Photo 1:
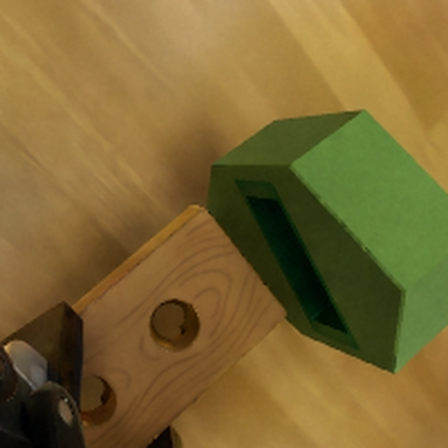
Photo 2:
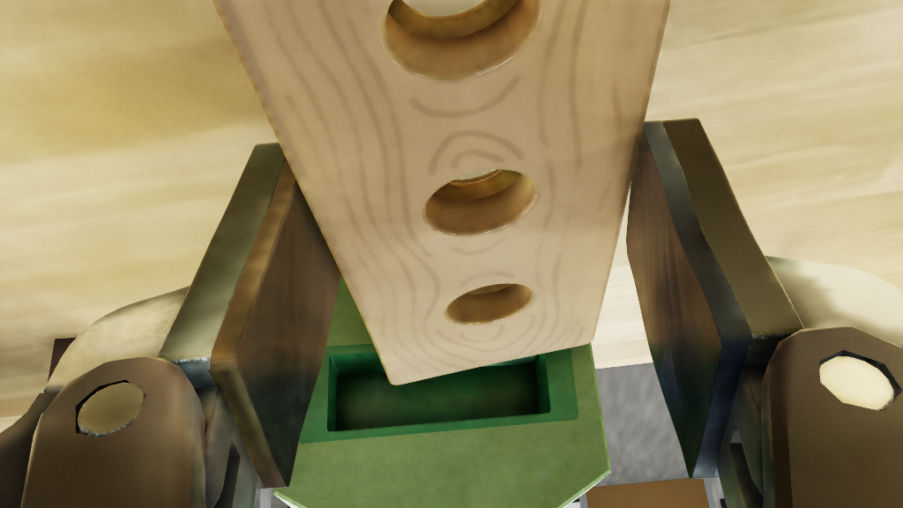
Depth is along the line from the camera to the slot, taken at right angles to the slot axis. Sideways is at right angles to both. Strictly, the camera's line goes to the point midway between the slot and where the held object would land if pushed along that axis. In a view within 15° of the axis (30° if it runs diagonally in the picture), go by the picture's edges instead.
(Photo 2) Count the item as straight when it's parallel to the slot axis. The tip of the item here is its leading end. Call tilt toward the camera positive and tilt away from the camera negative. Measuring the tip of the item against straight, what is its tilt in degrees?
+2.2°

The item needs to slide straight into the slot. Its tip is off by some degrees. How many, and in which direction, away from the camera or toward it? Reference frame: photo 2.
2.2 degrees, toward the camera.

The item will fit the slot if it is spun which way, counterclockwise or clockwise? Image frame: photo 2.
clockwise

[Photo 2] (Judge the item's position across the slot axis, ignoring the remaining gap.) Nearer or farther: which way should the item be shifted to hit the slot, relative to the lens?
Nearer

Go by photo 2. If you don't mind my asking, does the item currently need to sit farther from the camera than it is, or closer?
closer

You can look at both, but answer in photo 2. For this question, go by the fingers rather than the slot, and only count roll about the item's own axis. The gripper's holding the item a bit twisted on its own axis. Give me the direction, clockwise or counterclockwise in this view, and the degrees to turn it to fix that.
Clockwise, 9.2°

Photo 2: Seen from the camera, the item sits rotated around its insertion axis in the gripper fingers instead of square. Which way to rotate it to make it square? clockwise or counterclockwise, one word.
clockwise

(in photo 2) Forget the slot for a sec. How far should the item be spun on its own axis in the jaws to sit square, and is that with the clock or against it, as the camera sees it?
9.2 degrees with the clock

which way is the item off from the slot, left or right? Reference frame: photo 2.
right

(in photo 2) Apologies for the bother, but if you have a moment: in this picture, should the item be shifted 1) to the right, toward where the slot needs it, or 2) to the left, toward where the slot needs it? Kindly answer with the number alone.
2

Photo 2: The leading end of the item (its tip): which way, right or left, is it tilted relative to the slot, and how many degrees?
Right, 6.8°

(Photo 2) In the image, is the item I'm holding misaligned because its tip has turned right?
Yes

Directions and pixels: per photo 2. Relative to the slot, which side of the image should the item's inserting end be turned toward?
Left
